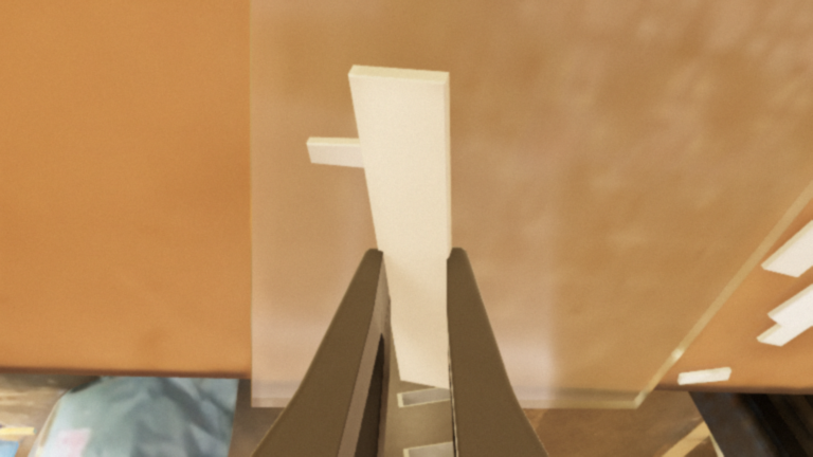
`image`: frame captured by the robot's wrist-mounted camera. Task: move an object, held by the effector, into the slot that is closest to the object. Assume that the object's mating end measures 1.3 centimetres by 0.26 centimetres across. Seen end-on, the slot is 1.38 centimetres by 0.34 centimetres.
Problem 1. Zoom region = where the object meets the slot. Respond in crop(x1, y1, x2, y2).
crop(350, 250, 550, 450)
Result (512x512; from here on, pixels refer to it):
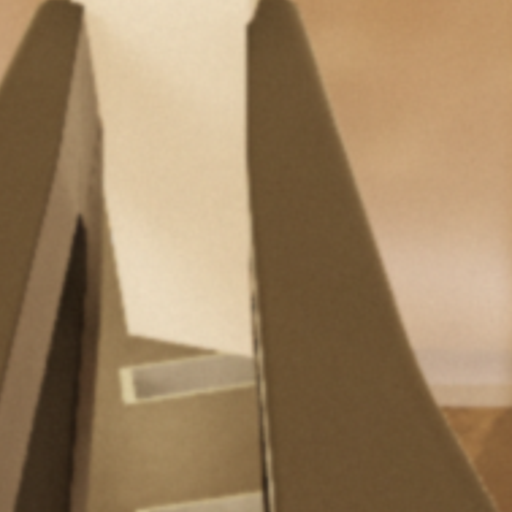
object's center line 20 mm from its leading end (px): (182, 225)
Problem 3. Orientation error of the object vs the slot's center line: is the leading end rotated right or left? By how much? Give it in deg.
0.0 degrees
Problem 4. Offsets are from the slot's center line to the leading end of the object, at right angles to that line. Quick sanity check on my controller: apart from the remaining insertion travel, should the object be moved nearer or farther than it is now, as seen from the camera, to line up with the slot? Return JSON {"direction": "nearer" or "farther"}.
{"direction": "nearer"}
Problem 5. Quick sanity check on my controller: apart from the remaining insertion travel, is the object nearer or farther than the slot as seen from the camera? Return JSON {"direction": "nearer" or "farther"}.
{"direction": "farther"}
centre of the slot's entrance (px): (203, 374)
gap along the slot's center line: 2.5 mm
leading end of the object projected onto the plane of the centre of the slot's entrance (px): (196, 349)
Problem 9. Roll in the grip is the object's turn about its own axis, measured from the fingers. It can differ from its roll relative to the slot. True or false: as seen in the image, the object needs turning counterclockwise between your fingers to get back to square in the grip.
True
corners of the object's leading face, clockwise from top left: (133, 310), (263, 335), (258, 360), (127, 334)
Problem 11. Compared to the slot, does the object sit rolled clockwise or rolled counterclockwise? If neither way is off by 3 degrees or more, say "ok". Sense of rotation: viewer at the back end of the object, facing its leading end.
clockwise
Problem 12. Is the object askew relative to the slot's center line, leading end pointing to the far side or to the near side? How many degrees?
5.6 degrees to the far side
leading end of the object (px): (195, 335)
